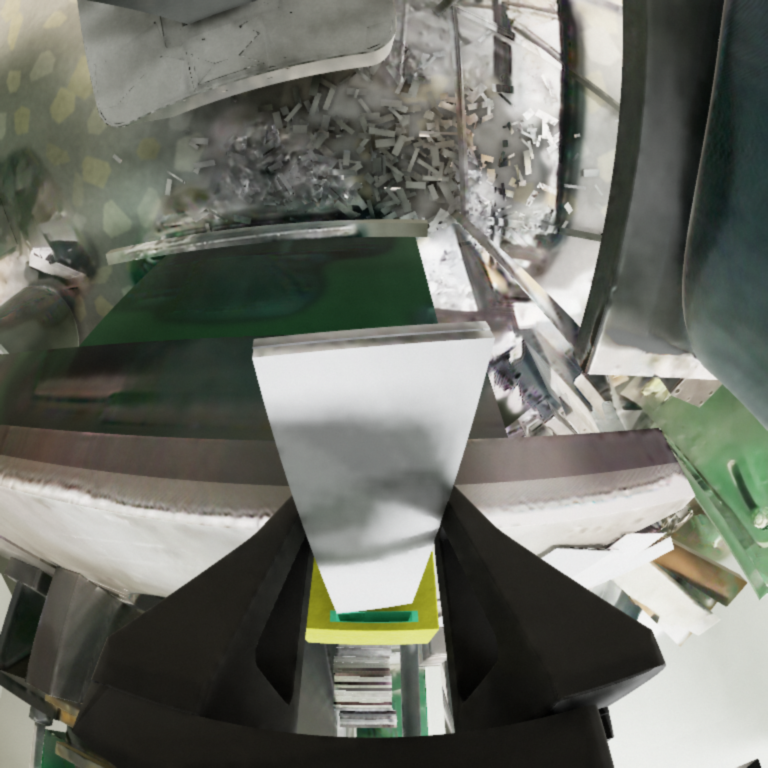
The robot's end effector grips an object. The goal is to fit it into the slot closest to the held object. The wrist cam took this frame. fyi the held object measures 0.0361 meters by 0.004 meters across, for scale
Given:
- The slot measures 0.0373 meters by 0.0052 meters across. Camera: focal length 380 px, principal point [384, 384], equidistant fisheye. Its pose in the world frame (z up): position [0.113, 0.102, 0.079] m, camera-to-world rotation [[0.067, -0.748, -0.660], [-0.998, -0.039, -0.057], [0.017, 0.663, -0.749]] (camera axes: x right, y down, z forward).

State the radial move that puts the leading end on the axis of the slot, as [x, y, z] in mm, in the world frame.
[0.0, 0.0, 3.9]
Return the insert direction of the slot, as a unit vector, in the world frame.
[-1.00, -0.05, 0.00]
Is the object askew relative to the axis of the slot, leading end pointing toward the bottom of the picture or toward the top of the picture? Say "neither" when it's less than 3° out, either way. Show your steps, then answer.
Leading end at [374, 605]
50 mm back along its center line: [374, 573]
If it were straight, that would be at [373, 570]
The difference has a component of 3.2 px toward the bottom of the picture
At about 2.51 px/mm, that's 3.2 / 2.51 = 1.3 mm
Its tail end leans asin(1.3 / 50) = 1° that way, so its leading end points toward the top of the picture
Answer: neither
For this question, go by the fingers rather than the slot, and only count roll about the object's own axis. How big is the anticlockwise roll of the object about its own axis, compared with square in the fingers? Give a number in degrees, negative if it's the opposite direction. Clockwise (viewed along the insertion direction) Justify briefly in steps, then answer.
Across its leading end, its midline runs from [336, 609] to [411, 599]
Square in the fingers, that would run from [335, 604] to [412, 604]
So it's rolled about 9° anticlockwise
Answer: 9
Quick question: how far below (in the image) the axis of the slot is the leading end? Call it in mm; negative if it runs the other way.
-3.9
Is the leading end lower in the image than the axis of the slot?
No
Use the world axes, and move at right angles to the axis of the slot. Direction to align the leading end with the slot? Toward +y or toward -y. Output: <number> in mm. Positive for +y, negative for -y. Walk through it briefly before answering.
Move to the right ≈ 0.1 mm, along [0.05, -1.00, 0.02]
Move toward the bottom of the picture ≈ 3.9 mm, along [0.00, 0.02, 1.00]
y: 0.1 × -1.0 + 3.9 × 0.02 = 0.0 mm
Answer: 0.0
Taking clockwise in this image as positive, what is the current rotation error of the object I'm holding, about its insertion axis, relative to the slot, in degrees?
-9°
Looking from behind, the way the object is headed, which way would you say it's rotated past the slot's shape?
Counterclockwise.
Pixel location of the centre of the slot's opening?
[374, 617]
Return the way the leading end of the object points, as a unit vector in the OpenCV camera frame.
[-0.02, 0.73, 0.68]
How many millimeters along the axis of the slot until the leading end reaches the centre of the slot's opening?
Can't tell exactly when looking along the axis: roughly 0 to 16 mm. A look from the side would help.
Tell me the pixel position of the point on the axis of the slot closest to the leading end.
[374, 612]
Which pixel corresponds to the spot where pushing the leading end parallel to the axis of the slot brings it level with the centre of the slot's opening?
[374, 609]
